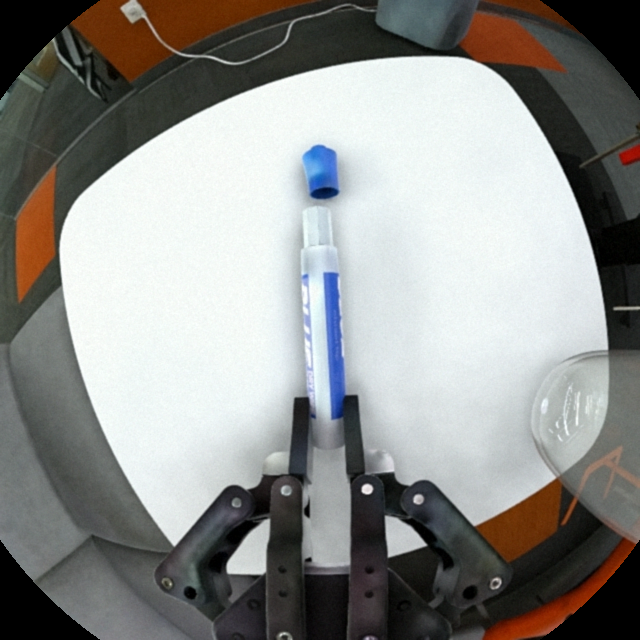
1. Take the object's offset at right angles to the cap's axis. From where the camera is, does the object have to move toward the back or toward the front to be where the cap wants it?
back
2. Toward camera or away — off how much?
9 mm toward the camera.
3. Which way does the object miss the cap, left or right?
left
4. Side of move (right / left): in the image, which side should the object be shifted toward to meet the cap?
Right
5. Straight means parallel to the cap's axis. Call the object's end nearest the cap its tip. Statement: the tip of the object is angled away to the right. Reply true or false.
true
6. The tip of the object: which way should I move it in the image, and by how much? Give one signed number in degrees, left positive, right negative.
3°
